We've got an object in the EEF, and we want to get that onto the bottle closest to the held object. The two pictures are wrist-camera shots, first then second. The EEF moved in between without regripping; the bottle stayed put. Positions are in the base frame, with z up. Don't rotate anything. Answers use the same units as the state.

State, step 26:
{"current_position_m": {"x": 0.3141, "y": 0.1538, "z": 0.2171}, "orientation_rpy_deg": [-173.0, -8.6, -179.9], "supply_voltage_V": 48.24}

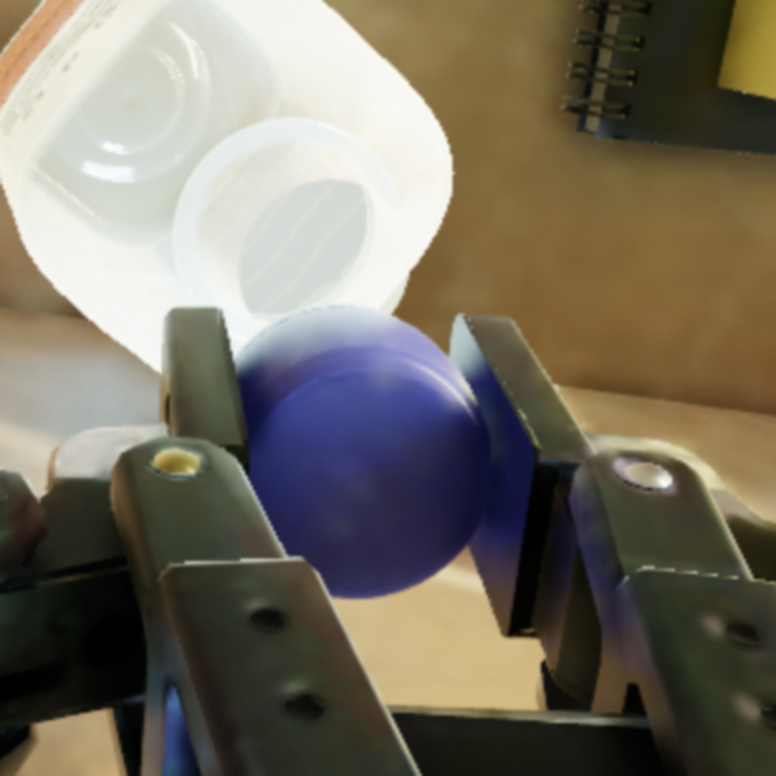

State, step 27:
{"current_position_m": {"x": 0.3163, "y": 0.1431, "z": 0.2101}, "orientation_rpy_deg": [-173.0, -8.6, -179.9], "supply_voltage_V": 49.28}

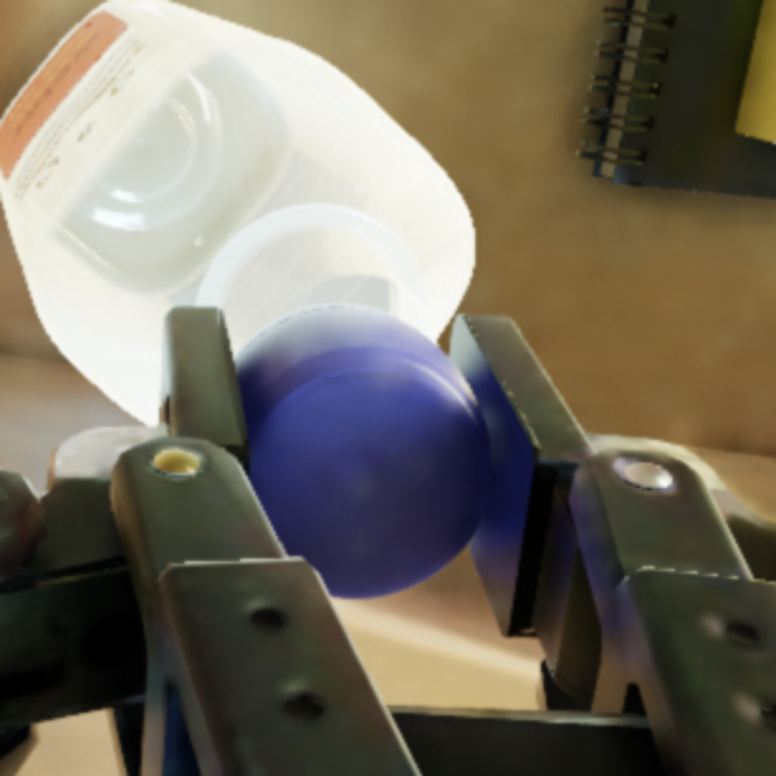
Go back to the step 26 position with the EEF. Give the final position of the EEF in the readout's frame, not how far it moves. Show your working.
Now at {"x": 0.3163, "y": 0.1431, "z": 0.2101}
Move by {"x": -0.0022, "y": 0.0107, "z": 0.0070}
x: 0.3163 - 0.0022 = 0.3141
y: 0.1431 + 0.0107 = 0.1538
z: 0.2101 + 0.0070 = 0.2171
Final answer: {"x": 0.3141, "y": 0.1538, "z": 0.2171}
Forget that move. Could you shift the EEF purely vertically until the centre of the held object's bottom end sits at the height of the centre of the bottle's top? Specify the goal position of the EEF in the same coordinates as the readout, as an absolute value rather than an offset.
{"x": 0.3163, "y": 0.1431, "z": 0.2023}
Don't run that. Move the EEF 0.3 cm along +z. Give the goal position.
{"x": 0.3163, "y": 0.1431, "z": 0.2131}
